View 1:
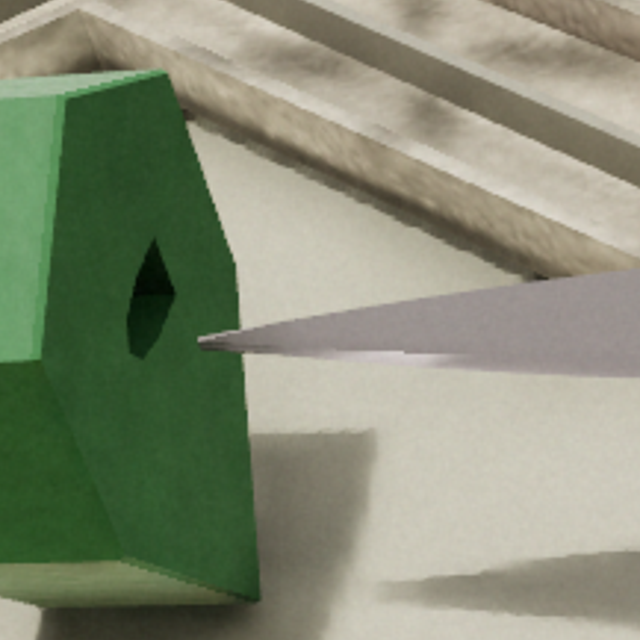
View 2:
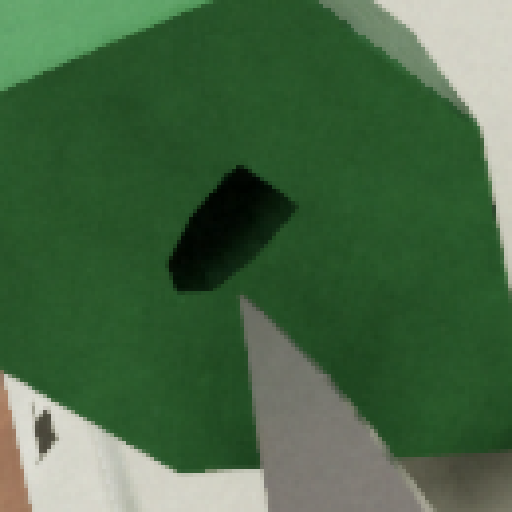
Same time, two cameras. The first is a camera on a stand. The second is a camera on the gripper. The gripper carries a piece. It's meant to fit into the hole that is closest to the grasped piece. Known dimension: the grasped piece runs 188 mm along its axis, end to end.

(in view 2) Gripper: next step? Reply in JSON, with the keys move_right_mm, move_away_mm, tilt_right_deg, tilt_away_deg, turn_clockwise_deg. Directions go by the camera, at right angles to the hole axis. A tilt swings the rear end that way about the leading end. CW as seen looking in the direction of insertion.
{"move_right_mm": 0.0, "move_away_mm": -3.1, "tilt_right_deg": 0, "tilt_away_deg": 0, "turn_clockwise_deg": 0}
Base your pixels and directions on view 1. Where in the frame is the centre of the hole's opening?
(147, 308)
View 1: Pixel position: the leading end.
(199, 344)
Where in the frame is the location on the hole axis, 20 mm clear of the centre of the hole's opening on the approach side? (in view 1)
(390, 297)
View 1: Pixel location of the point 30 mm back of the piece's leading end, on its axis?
(570, 330)
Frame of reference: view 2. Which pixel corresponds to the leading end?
(245, 299)
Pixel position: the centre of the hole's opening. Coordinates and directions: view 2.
(221, 238)
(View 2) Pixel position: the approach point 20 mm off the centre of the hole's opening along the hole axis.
(275, 378)
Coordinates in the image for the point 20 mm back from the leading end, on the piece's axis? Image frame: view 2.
(303, 449)
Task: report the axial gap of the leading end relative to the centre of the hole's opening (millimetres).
4 mm
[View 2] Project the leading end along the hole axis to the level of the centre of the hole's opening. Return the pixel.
(235, 273)
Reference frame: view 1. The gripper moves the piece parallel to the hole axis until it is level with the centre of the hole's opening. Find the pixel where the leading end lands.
(152, 346)
